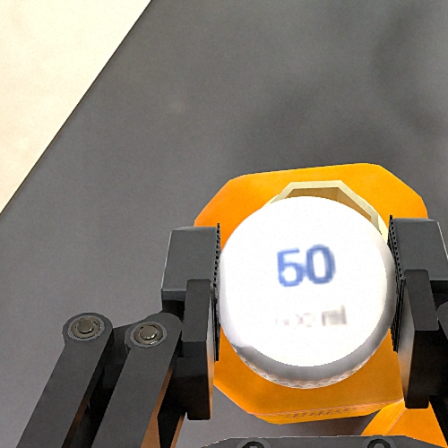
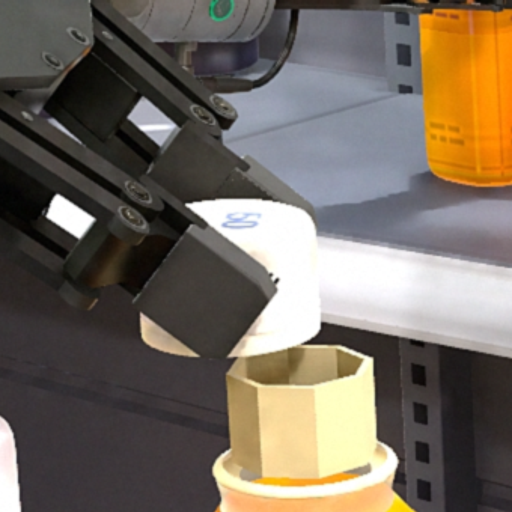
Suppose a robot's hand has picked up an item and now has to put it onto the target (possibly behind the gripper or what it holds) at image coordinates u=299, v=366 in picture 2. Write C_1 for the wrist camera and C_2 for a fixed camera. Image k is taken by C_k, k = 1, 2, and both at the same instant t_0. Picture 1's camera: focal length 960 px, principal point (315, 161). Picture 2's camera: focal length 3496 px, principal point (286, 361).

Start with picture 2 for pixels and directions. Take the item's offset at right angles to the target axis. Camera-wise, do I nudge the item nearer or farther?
nearer

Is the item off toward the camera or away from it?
away

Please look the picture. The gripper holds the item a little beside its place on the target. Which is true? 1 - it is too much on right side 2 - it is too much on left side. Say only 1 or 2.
2

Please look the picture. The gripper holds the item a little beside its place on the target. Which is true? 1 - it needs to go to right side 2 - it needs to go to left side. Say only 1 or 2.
1
